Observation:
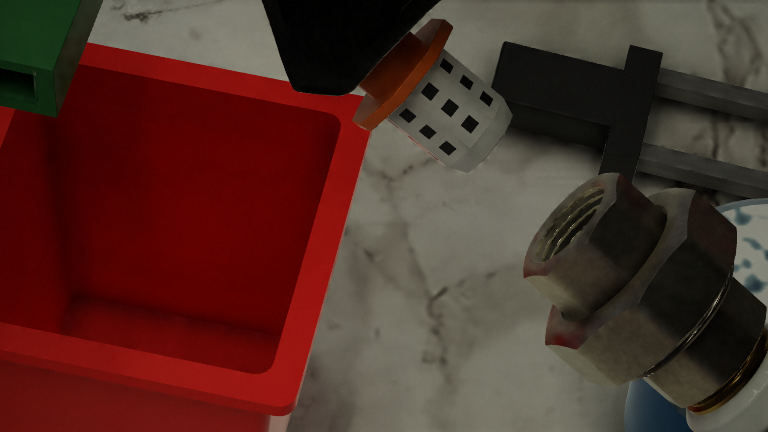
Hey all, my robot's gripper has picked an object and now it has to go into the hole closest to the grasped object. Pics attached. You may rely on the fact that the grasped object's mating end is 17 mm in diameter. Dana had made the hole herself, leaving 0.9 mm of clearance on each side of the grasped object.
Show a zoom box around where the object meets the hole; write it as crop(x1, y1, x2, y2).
crop(420, 50, 720, 350)
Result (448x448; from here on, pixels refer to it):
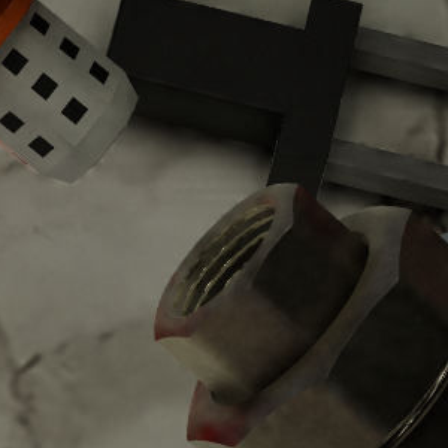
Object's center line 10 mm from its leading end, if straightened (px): [44, 90]

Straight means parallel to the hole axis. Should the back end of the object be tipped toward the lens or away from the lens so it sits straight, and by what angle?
Toward the lens, 2°
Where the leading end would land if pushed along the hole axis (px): [224, 248]

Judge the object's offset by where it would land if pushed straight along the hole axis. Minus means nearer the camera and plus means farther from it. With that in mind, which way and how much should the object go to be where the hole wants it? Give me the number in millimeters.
-1.2 mm

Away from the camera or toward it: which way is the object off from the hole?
away
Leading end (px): [100, 140]

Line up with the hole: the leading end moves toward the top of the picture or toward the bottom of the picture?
Down

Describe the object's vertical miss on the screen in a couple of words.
Too far up
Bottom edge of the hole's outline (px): [172, 312]
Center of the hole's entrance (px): [220, 257]

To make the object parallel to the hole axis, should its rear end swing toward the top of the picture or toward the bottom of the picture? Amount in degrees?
2° up
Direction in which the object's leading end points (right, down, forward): [0.76, 0.61, 0.21]
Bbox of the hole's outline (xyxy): [170, 201, 271, 314]
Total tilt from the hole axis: 3°
